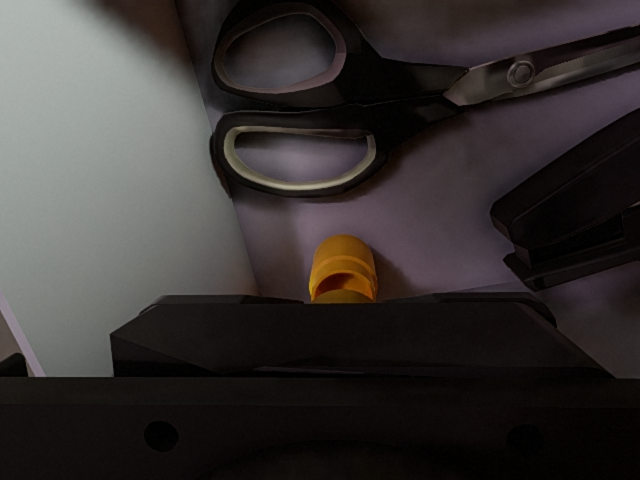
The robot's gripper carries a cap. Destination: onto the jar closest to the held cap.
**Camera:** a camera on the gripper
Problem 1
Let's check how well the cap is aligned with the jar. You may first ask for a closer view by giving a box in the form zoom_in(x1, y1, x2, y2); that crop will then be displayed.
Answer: zoom_in(290, 260, 430, 400)
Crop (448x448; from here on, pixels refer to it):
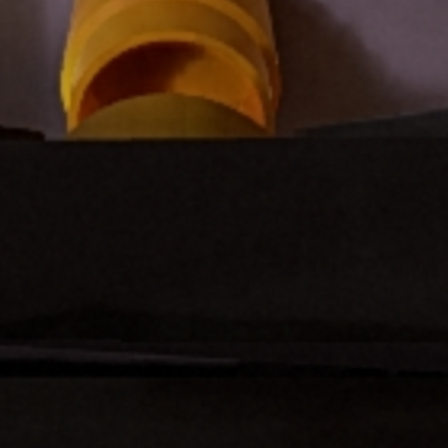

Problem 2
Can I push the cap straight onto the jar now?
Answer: No. Tilt the cap's tail end 2 deg away from the viewer, pivoting on its leading end. Then slide it straight on.

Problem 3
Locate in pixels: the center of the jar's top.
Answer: [170, 125]

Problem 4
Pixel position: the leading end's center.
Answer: [169, 218]

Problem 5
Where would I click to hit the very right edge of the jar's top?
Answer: [275, 125]

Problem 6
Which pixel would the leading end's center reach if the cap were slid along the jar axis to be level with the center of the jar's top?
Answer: [169, 127]
